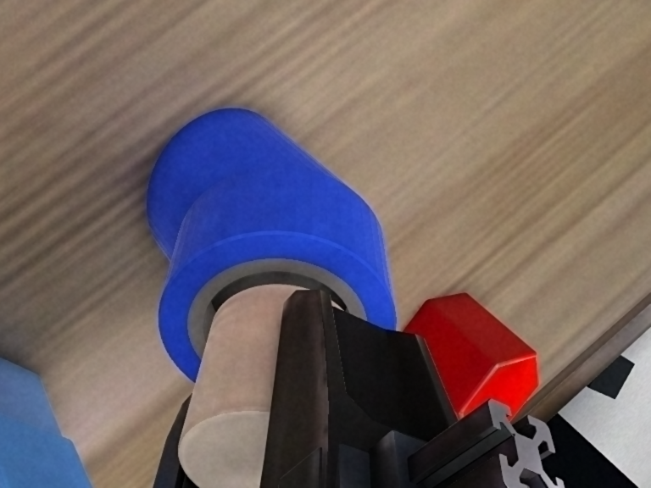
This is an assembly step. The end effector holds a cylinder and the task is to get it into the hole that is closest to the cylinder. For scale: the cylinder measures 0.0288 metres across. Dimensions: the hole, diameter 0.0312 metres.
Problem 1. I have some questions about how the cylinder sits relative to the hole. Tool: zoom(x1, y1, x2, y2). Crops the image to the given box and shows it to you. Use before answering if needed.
zoom(140, 140, 420, 420)
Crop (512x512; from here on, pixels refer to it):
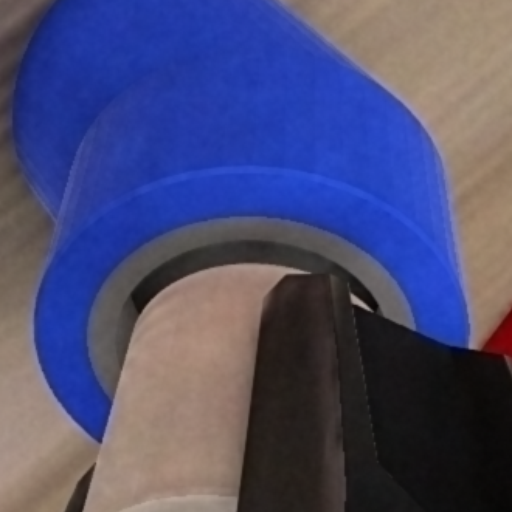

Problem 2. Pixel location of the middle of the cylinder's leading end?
[265, 359]

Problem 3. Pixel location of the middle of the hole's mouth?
[252, 348]

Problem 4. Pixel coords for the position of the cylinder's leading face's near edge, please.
[269, 260]

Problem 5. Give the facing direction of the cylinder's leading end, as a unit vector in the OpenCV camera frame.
[0.07, -0.63, 0.78]

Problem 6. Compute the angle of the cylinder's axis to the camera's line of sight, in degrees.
46.9°

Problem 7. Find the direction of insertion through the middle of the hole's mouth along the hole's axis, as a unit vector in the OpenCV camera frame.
[-0.02, -0.58, 0.82]

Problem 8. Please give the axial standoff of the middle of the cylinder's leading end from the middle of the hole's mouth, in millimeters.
7 mm

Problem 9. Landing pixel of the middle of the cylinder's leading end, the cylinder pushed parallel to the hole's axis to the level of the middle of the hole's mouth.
[267, 314]

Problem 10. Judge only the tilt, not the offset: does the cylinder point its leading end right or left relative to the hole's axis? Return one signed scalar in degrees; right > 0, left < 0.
+5.0

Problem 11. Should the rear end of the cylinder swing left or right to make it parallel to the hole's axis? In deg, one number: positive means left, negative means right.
-5.0

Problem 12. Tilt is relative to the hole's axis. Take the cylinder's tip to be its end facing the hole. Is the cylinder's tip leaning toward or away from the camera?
It's leaning toward the camera.

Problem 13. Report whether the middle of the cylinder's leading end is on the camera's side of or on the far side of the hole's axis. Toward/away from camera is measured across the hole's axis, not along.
camera's side

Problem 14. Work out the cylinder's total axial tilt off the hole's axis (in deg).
6.4°
